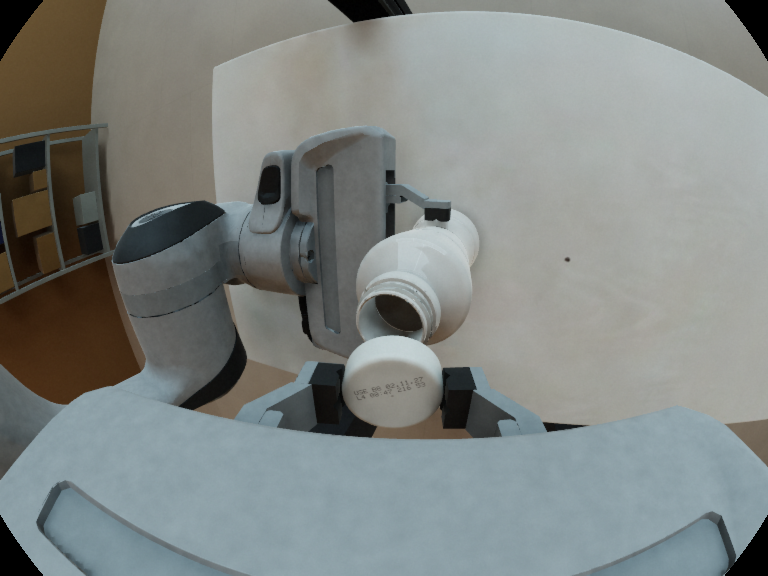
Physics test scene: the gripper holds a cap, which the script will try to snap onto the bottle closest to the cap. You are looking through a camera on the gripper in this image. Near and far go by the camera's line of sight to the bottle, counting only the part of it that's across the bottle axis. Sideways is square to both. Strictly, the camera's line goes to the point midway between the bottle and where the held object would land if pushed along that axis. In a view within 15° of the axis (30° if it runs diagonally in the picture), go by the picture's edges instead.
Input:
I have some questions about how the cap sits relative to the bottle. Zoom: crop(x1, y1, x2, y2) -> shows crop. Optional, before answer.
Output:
crop(340, 260, 520, 440)
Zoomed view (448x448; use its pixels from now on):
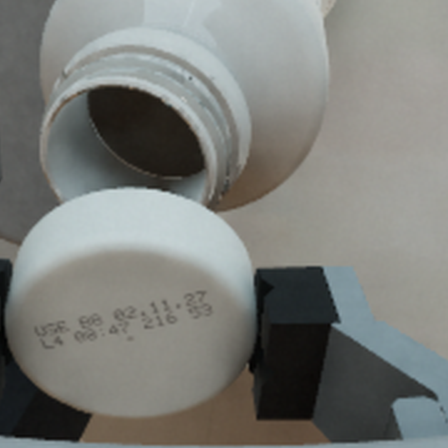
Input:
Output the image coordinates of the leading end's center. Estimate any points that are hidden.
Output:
(133, 287)
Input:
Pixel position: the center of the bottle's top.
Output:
(123, 165)
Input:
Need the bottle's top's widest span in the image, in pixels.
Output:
185 px
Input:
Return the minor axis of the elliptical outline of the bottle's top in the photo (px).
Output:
154 px
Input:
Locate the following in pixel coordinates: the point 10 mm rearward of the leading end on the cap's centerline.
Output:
(130, 328)
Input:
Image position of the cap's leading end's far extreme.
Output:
(87, 362)
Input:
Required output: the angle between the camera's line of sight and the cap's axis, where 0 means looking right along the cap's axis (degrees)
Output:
39°
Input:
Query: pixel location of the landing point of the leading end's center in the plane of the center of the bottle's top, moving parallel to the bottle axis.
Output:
(165, 224)
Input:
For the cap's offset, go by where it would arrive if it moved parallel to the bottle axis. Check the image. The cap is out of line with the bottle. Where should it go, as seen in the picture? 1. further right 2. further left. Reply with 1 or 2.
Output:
2
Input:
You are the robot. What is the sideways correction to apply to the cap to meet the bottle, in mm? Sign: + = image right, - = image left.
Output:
-11.9 mm
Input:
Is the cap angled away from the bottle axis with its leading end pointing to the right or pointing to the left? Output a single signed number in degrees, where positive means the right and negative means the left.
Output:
-14
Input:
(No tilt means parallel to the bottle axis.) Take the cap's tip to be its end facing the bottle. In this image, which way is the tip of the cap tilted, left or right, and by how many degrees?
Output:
Left, 14 degrees
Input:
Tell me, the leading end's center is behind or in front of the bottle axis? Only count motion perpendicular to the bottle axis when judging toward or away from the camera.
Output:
behind
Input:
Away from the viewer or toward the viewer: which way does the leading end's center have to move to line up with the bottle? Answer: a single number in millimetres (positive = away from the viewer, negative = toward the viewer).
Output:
-6.5
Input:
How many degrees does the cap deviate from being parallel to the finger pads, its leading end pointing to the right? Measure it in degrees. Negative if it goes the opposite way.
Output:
0
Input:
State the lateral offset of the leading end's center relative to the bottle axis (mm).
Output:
13.6 mm
